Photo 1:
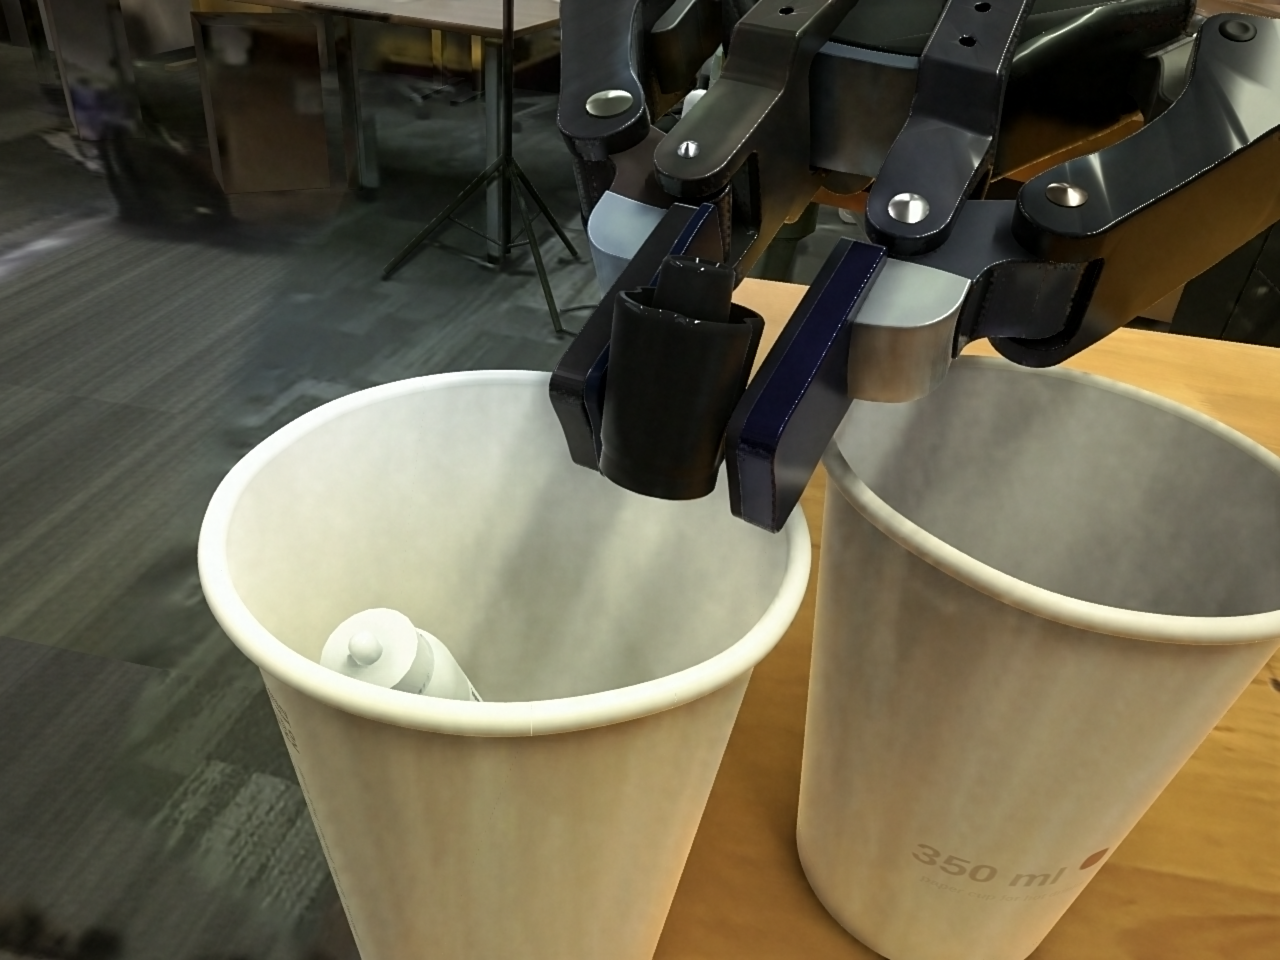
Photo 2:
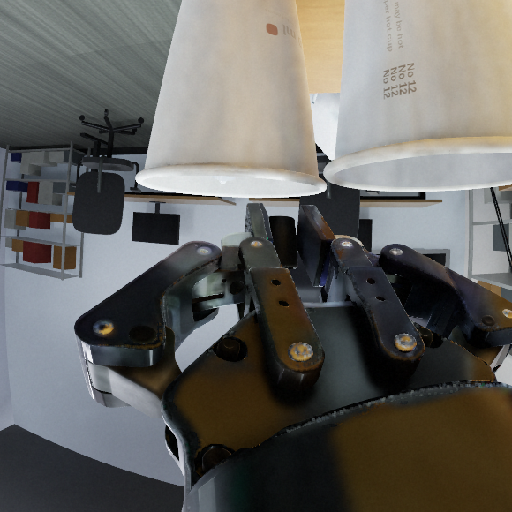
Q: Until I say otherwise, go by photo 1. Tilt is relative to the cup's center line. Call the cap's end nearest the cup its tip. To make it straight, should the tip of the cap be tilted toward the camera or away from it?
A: The tip should be tilted 10.3° away from the camera.

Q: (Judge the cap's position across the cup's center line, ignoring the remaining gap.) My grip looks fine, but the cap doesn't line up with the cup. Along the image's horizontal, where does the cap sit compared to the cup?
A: To the right of it.

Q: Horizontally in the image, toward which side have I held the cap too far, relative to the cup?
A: The right.

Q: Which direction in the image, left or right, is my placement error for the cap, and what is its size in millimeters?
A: Right, 19 mm

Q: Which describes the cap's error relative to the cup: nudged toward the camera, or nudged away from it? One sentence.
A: It's nudged toward the camera.

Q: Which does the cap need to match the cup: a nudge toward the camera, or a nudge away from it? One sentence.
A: It needs a nudge away from the camera.

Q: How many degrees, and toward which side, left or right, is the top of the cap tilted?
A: 5.9 degrees, right

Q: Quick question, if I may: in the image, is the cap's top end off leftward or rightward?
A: It is off 5.9° rightward.
